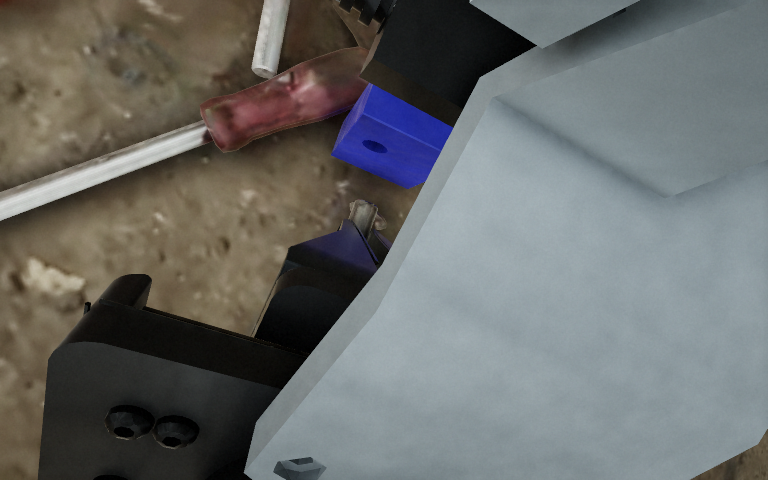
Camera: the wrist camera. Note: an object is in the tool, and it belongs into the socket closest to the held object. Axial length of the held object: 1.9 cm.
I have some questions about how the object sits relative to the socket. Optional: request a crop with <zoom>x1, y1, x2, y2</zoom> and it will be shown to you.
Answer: <zoom>290, 90, 440, 240</zoom>
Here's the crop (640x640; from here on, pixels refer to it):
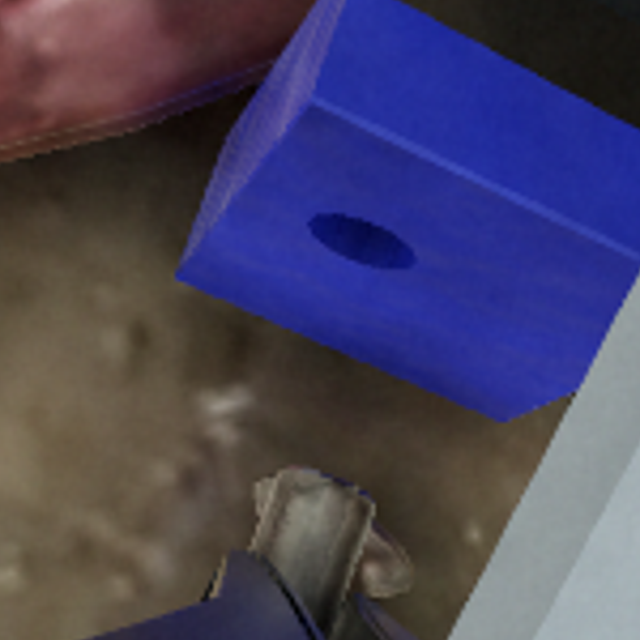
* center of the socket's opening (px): (362, 242)
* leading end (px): (328, 485)
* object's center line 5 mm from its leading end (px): (311, 533)
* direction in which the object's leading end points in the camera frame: [0.32, -0.93, 0.16]
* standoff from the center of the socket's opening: 28 mm
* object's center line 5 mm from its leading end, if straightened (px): (311, 533)
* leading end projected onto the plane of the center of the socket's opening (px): (419, 226)

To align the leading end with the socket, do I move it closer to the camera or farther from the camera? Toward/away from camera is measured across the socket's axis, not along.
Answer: farther

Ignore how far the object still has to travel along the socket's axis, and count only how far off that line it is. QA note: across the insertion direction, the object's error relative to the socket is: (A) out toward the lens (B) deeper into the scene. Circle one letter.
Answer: A

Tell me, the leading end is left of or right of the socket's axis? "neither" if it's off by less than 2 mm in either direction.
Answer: right

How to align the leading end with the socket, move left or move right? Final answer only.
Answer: left
